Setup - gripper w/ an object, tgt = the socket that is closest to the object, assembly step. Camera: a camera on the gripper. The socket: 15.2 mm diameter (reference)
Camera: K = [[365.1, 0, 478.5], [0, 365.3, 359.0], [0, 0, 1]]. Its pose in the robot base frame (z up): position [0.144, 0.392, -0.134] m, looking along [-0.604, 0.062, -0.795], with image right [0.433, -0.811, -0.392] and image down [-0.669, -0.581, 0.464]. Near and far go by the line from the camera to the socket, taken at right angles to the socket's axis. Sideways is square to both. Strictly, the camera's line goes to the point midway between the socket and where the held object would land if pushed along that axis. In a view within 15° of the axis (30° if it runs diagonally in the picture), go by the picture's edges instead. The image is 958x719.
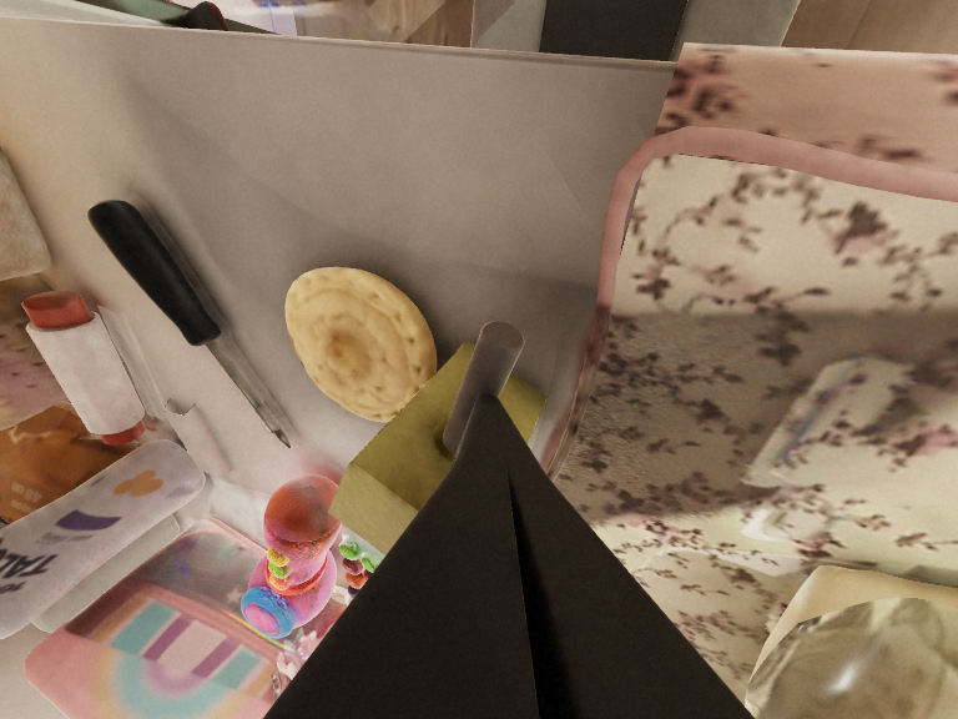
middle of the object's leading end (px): (457, 442)
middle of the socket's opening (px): (456, 441)
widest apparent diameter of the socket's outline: 49 px
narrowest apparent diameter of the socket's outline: 38 px
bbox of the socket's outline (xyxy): [433, 420, 478, 463]
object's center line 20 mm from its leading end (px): (475, 402)
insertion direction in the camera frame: [-0.43, 0.67, 0.60]
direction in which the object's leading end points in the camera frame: [-0.27, 0.69, 0.67]
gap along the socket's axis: 2.0 mm
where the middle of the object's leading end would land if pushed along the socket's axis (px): (455, 445)
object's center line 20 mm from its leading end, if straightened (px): (487, 402)
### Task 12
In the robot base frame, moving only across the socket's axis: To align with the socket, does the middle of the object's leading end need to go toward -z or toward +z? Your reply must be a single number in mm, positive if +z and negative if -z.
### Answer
-1.7
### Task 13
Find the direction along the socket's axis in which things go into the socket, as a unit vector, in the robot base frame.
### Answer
[-1.00, 0.00, 0.00]
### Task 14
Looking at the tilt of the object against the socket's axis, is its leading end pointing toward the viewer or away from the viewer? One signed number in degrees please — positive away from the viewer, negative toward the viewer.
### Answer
7
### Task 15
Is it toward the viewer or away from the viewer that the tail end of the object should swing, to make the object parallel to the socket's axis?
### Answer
away
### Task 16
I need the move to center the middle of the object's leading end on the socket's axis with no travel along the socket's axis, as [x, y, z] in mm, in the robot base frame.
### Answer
[0.0, 0.5, -1.7]
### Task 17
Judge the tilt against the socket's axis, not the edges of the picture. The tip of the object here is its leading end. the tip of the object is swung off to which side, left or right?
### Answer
right
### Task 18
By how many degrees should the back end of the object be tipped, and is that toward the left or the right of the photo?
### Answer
8°, toward the right.
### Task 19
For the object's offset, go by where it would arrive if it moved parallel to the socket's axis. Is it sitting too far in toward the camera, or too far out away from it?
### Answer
Too far in toward the camera
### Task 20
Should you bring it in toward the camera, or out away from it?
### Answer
Out away from it
